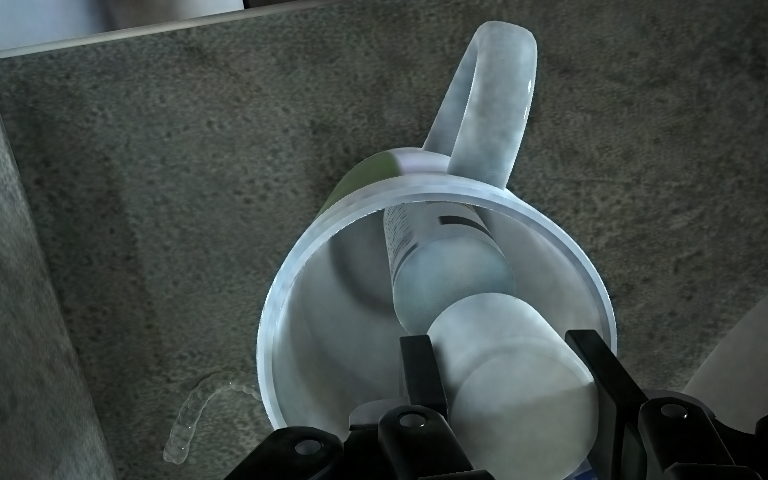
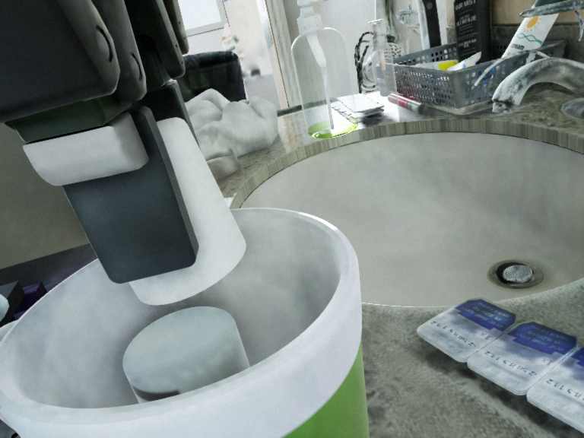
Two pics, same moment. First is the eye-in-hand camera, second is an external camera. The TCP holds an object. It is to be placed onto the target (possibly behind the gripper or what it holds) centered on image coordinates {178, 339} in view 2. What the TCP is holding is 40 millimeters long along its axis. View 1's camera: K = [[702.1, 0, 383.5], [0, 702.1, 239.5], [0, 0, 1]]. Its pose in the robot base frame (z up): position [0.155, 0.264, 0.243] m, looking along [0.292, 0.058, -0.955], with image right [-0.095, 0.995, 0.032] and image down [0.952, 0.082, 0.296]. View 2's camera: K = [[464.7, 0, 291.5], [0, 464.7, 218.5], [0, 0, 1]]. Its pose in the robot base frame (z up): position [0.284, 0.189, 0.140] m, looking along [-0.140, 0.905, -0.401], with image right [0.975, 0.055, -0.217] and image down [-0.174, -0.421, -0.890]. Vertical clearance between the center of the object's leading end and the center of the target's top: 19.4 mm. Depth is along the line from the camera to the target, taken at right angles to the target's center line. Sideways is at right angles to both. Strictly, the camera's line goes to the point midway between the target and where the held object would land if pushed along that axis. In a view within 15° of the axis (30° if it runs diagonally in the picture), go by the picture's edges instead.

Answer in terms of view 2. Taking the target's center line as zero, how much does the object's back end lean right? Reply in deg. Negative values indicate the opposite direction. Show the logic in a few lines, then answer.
Leading end at [192, 266]
10 mm back along its center line: [176, 238]
If it were straight, that would be at [181, 236]
The difference has a component of 5.1 px left
At about 3.63 px/mm, that's 5.1 / 3.63 = 1.4 mm
Its back end leans asin(1.4 / 10) = 8° that way, so its leading end points right
Final answer: -8

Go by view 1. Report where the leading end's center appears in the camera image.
[487, 357]

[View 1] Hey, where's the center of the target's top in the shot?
[454, 295]

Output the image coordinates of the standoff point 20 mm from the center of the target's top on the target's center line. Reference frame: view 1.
[464, 325]

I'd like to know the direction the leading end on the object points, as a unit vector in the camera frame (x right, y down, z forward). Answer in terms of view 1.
[-0.02, -0.15, 0.99]

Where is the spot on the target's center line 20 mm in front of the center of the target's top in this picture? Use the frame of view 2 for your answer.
[155, 283]

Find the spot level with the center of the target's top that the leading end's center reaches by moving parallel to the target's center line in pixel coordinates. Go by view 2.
[211, 320]

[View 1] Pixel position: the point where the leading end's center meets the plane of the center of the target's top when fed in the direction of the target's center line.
[475, 326]
